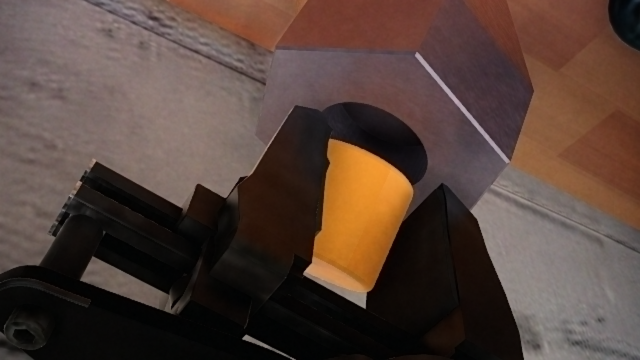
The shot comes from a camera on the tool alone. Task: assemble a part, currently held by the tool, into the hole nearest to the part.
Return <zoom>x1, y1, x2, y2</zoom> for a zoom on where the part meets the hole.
<zoom>240, 30, 530, 320</zoom>
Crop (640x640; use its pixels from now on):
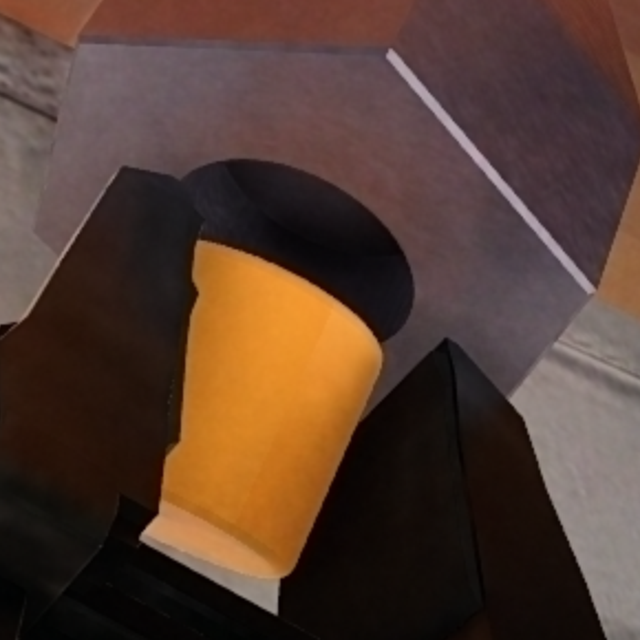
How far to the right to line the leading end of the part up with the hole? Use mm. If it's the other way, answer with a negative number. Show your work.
Leading end at (263, 303), hole at (286, 260)
Gap along the axis ≈ 6.1 mm
Pushed straight in, it lands at (284, 262)
Its miss has a component of 1.1 px to the left
Scale that way ≈ 9.54 px/mm
Offset = 1.1 / 9.54 = 0.1 mm
Final answer: 0.1
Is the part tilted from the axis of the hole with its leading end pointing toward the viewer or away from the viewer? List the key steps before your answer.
If it were straight, the part would be seen about 53° from end-on
It's seen about 72° from end-on
Its tail end leans 72 - 53 = 19° away from the viewer, so its leading end points toward the viewer
Final answer: Toward
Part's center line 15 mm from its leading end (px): (203, 432)
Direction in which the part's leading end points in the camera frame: [0.42, -0.87, 0.27]
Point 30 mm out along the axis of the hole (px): (172, 482)
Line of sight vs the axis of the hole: 51 degrees
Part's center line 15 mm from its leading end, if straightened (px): (207, 412)
